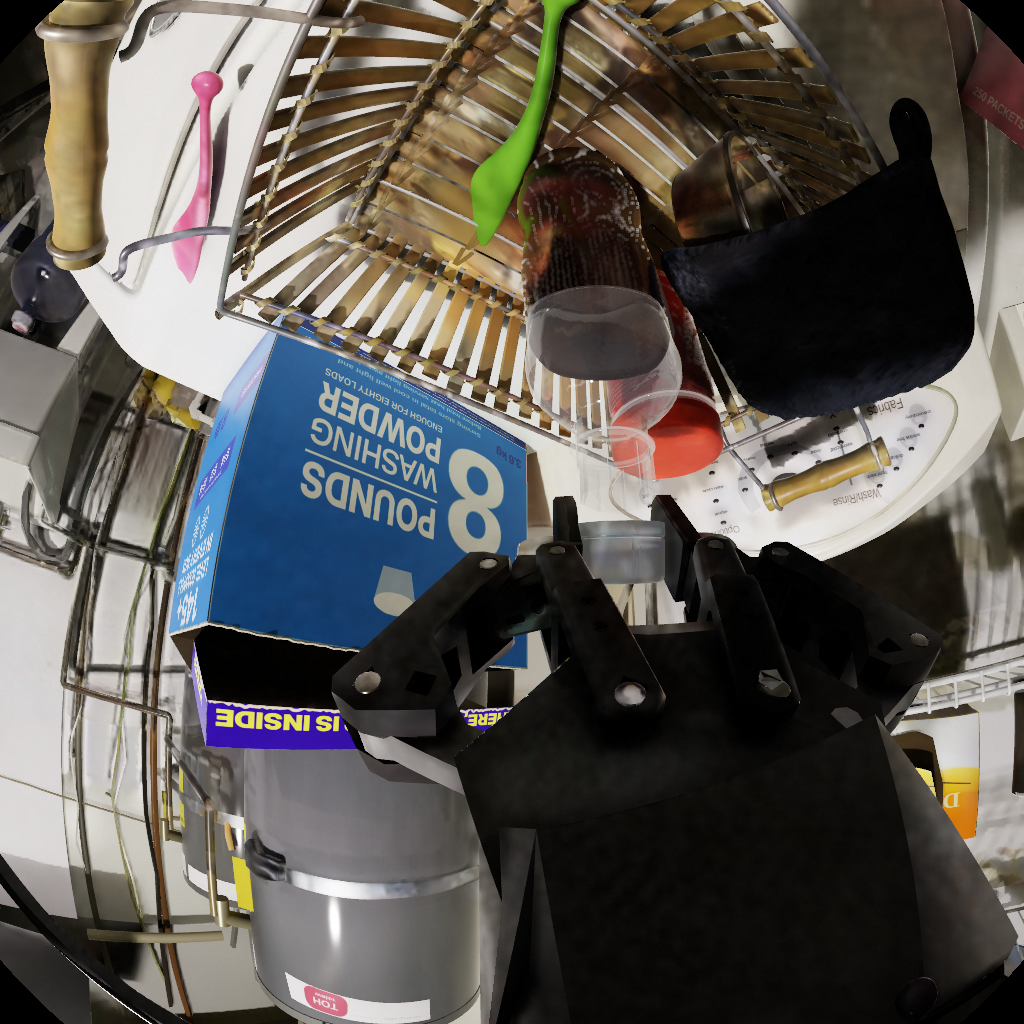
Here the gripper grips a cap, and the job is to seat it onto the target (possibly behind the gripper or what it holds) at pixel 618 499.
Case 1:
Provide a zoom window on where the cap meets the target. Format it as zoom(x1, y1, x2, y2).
zoom(530, 440, 710, 620)
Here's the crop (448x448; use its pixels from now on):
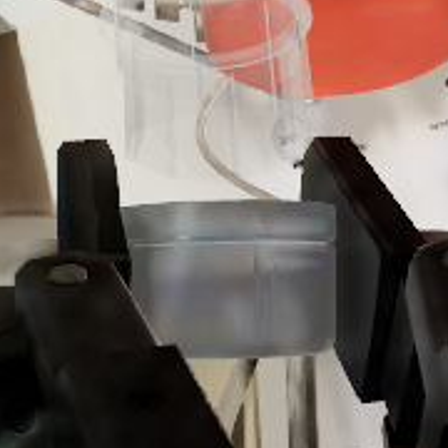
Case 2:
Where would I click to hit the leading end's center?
(221, 209)
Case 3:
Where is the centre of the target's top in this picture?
(219, 147)
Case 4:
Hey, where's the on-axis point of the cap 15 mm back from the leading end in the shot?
(223, 321)
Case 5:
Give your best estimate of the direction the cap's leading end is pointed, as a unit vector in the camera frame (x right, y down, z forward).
[0.00, -0.99, 0.11]
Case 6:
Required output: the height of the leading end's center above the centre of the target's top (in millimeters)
8.4 mm
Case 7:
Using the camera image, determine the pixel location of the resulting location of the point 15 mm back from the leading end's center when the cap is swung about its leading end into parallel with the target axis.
(226, 317)
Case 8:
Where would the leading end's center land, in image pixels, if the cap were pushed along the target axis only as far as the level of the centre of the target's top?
(217, 151)
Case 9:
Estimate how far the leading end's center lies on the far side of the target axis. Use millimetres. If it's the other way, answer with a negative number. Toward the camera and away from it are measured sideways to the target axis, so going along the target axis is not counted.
1.5
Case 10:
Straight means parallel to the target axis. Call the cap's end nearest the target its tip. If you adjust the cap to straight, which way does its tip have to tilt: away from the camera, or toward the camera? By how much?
Away from the camera, 16 degrees
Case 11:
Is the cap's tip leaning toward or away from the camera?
It's leaning toward the camera.
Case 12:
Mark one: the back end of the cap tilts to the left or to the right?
left
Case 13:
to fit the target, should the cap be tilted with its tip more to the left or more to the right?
left
